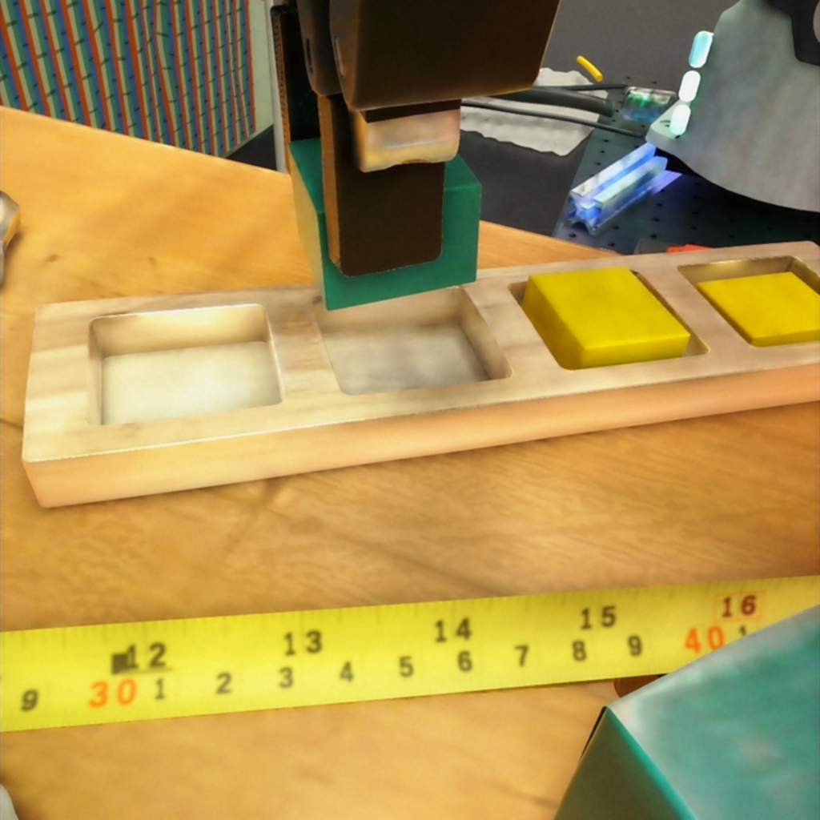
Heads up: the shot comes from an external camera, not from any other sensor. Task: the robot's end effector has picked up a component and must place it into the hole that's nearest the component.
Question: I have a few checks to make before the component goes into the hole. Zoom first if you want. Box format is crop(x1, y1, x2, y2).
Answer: crop(80, 90, 560, 570)
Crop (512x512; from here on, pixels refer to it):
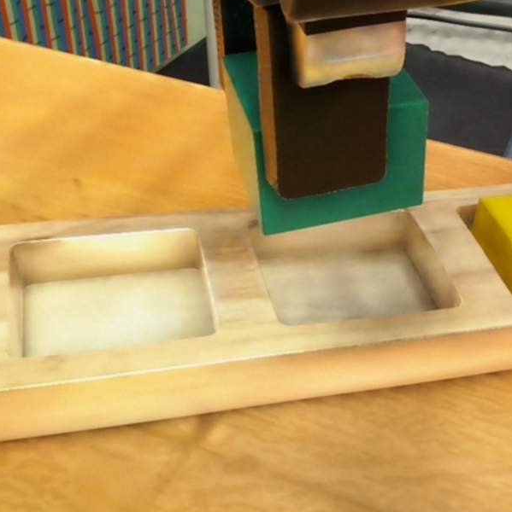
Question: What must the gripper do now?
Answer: Swing the component's top 5 deg to the right and 4 deg further from the camera, pivoting on its bottom. Move the component 7.1 mm to the right and 9.7 mm nearer to the camera. Then guide it straight in.
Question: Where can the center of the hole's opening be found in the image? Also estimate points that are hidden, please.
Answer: (350, 262)
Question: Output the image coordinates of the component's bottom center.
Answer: (324, 180)
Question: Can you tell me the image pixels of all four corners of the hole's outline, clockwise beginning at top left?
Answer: (245, 223), (408, 209), (467, 306), (280, 328)
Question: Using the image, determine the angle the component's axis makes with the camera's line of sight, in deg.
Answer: 57
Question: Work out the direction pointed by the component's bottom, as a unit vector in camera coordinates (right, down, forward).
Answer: [0.02, 0.72, 0.70]
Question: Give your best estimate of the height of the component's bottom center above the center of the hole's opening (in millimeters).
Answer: 14.3
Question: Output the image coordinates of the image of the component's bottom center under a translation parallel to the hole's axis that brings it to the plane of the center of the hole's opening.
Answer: (320, 235)
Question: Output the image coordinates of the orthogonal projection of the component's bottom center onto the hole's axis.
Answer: (356, 206)
